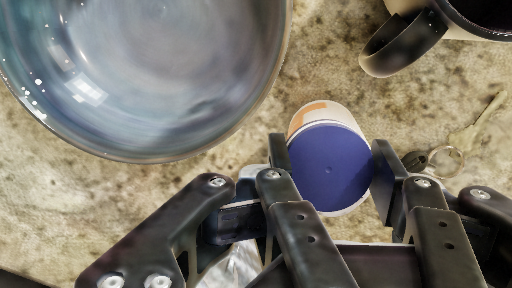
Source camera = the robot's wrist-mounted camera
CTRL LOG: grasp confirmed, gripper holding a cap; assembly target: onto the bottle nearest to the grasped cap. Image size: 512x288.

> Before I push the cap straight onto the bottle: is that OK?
No. Swing the cap's tail end 6.6 degrees left and 3.6 degrees away from the camera, pivoting on its leading end. Move the cap 0.17 cm right and 1.52 cm away from the camera. Then slide it straight on.
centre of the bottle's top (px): [331, 187]
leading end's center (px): [323, 161]
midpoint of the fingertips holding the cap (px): [324, 153]
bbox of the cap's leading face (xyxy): [280, 118, 367, 202]
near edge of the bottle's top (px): [326, 156]
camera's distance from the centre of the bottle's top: 18.8 cm
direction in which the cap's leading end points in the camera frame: [0.02, -0.21, 0.98]
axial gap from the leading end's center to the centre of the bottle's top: 0.49 cm
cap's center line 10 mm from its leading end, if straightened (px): [324, 169]
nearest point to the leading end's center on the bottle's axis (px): [332, 191]
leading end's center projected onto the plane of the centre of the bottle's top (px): [323, 158]
